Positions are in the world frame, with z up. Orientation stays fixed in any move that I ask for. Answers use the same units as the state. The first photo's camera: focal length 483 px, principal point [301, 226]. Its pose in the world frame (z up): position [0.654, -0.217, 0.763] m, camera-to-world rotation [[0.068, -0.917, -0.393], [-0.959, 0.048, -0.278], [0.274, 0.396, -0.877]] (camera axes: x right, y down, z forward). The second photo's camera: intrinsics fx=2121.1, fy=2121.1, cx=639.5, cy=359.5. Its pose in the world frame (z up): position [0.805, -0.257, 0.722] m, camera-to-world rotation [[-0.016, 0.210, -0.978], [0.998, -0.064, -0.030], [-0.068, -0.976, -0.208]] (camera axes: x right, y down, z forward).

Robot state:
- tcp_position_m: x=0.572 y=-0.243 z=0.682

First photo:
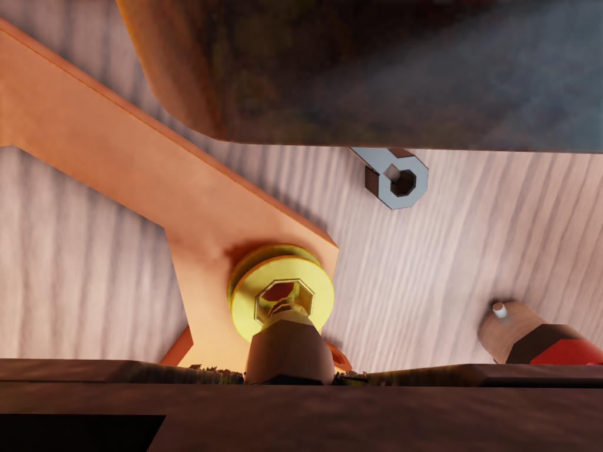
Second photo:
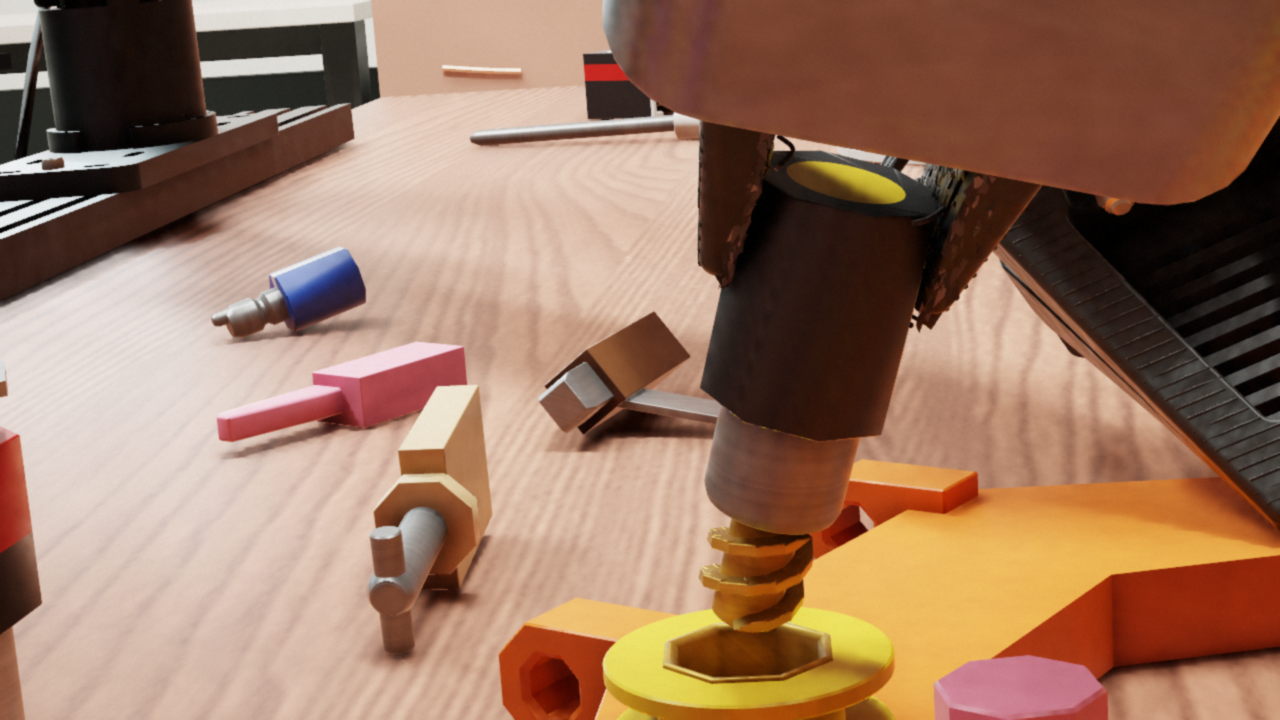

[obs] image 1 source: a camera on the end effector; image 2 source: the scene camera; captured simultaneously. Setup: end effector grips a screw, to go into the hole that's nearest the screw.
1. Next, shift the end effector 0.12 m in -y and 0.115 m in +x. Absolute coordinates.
x=0.687 y=-0.363 z=0.682
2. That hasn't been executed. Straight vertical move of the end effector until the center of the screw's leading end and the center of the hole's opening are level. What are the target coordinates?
x=0.572 y=-0.243 z=0.678
